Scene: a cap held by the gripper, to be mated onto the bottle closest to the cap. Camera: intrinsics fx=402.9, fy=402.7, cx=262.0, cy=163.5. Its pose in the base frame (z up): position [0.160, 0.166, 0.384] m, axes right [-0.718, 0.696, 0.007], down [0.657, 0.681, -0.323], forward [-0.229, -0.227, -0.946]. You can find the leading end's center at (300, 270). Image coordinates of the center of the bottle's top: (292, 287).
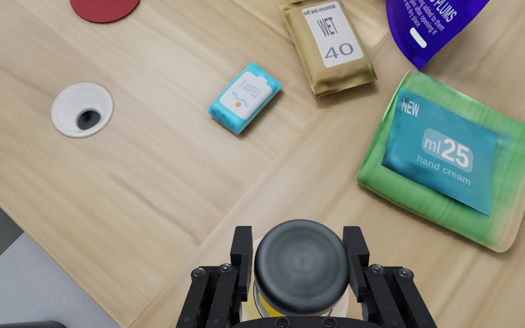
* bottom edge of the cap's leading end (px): (303, 319)
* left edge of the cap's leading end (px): (253, 270)
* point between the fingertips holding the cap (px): (297, 242)
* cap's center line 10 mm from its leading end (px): (302, 263)
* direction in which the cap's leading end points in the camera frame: [0.00, 0.53, 0.84]
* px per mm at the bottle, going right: 2.1
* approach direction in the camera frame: [-0.01, 0.32, 0.95]
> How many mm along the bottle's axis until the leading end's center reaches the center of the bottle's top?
Can't tell exactly when looking along the axis: roughly 0 to 19 mm. A look from the side would help.
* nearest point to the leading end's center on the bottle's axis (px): (294, 286)
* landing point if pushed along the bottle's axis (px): (297, 272)
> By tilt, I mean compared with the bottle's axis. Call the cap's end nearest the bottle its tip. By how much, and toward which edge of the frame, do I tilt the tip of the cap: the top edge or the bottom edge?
14° toward the top edge
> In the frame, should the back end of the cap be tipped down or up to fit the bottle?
down
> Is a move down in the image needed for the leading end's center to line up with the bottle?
yes
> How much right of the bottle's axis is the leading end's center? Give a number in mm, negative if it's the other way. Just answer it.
2.7
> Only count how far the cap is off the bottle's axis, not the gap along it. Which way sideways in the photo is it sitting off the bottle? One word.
right
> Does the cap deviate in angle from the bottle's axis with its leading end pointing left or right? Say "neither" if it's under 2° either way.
neither
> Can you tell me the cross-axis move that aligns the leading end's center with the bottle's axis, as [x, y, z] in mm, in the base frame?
[6.8, 3.1, 0.0]
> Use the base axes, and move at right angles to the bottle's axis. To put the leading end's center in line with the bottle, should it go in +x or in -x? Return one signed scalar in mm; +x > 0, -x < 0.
6.8
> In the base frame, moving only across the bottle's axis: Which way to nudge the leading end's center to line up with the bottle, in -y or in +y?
+y
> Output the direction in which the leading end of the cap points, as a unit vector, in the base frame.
[0.16, 0.17, -0.97]
